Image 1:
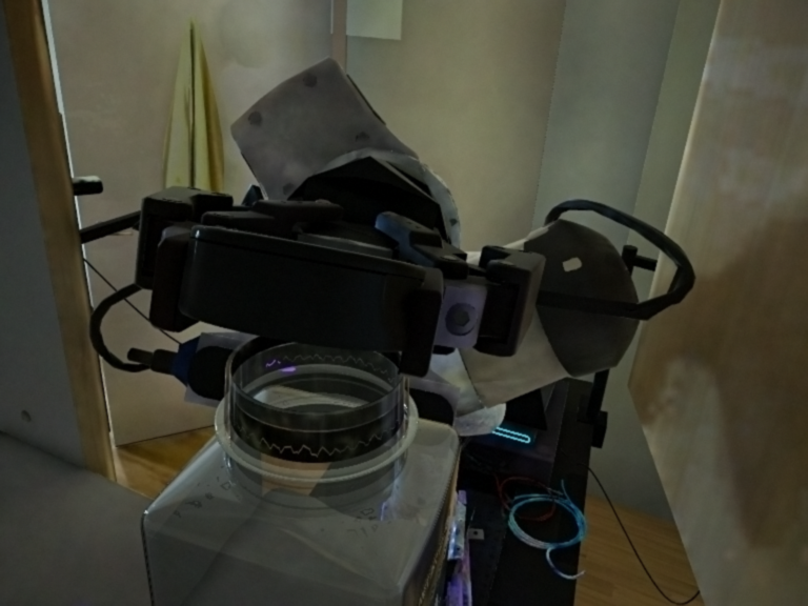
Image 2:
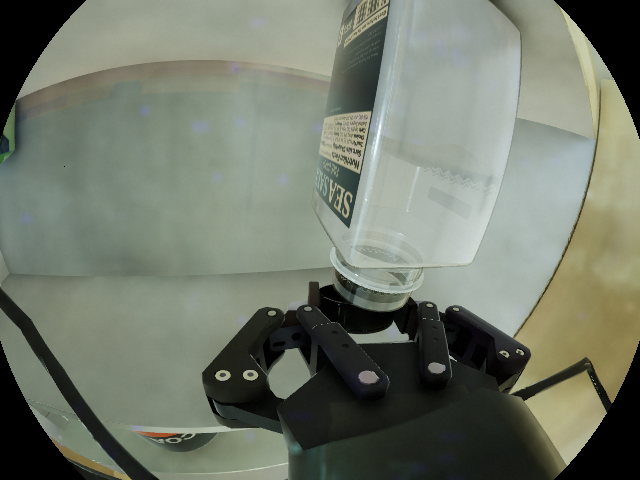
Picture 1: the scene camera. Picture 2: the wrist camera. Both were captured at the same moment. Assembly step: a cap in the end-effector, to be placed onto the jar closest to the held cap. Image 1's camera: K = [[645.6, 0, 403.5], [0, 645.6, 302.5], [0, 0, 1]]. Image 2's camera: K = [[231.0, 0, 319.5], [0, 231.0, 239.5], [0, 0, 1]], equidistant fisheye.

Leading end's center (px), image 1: [298, 327]
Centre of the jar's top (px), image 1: [319, 362]
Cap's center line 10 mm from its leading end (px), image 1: [305, 285]
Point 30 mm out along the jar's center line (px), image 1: [319, 258]
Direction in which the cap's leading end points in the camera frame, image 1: [-0.18, 0.98, 0.05]
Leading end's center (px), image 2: [357, 292]
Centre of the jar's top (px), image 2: [370, 284]
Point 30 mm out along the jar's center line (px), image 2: [358, 319]
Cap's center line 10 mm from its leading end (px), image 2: [355, 305]
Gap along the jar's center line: 17.8 mm
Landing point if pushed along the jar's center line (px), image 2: [363, 271]
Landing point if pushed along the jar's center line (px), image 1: [298, 391]
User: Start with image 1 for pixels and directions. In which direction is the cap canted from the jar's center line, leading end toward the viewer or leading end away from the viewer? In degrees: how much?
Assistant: 21° toward
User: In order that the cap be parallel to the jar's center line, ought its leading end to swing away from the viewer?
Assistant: Yes
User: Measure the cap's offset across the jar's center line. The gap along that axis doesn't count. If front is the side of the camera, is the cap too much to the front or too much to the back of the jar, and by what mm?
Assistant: Too much to the front, 13.7 mm.
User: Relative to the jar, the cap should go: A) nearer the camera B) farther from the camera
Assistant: B
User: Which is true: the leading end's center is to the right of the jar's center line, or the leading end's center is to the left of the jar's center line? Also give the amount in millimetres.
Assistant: 5.1 mm left
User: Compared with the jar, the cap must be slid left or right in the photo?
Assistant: Right
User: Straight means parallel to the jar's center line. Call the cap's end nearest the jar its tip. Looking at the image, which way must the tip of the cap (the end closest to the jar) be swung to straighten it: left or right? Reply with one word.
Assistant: right
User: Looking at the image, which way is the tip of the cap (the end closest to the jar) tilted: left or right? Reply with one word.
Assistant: left
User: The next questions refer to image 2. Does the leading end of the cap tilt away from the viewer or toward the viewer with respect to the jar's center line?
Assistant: Away
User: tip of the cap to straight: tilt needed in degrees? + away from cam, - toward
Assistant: -19°
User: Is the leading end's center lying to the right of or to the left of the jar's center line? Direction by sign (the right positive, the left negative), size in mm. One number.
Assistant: -6.9
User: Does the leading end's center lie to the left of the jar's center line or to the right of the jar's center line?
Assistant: Left
